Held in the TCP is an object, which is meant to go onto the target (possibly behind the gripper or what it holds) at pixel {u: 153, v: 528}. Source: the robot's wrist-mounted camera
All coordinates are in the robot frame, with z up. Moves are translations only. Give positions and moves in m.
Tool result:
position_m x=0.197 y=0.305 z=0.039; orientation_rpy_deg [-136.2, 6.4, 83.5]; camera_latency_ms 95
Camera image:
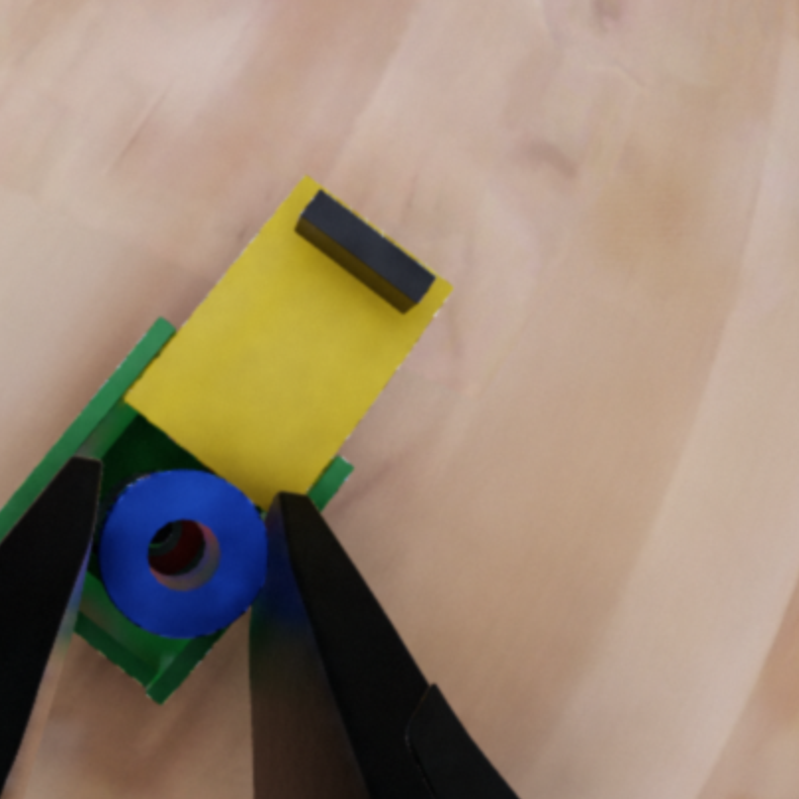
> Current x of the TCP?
0.197
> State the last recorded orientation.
[-136.2, 6.4, 83.5]
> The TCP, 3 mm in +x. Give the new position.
x=0.200 y=0.305 z=0.039
